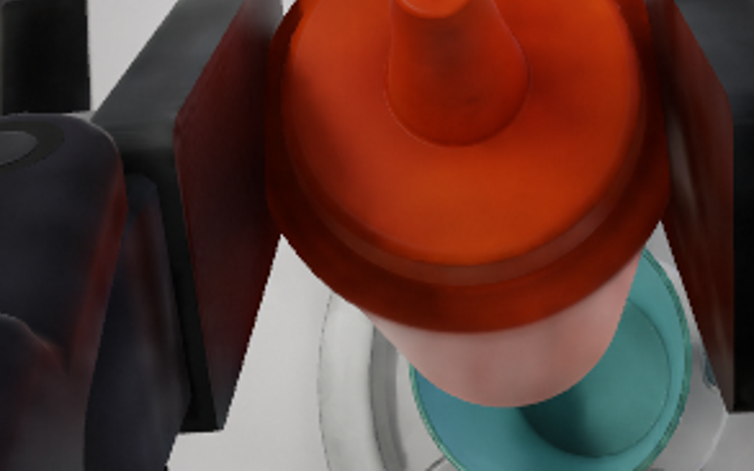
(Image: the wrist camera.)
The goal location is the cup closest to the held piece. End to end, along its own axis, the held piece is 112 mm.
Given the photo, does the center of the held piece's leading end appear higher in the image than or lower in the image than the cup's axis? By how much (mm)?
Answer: higher, 7.2 mm
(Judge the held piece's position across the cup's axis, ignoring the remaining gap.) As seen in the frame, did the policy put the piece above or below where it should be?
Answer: Above
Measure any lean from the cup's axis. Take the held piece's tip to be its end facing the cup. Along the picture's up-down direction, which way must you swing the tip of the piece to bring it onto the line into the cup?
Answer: Upward
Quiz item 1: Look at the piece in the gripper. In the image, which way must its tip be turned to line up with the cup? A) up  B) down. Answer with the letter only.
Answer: A
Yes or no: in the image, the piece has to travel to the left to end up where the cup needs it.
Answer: No
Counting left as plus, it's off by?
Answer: 0.9 mm
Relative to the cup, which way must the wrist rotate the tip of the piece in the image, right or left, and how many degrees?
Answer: Right, 8.0 degrees
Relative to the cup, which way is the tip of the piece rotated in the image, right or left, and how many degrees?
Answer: Left, 8.0 degrees
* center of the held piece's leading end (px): x=502, y=279
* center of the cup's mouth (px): x=546, y=350
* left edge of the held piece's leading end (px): x=382, y=280
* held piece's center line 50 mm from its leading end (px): x=485, y=203
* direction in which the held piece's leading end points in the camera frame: [0.09, 0.41, 0.91]
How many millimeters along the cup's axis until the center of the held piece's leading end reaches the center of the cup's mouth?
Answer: Can't tell exactly when looking along the axis: probably 27 to 49 mm. A look from the side would settle it.
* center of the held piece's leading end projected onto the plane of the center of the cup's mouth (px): x=539, y=306
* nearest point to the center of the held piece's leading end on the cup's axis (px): x=509, y=331
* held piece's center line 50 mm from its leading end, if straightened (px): x=421, y=221
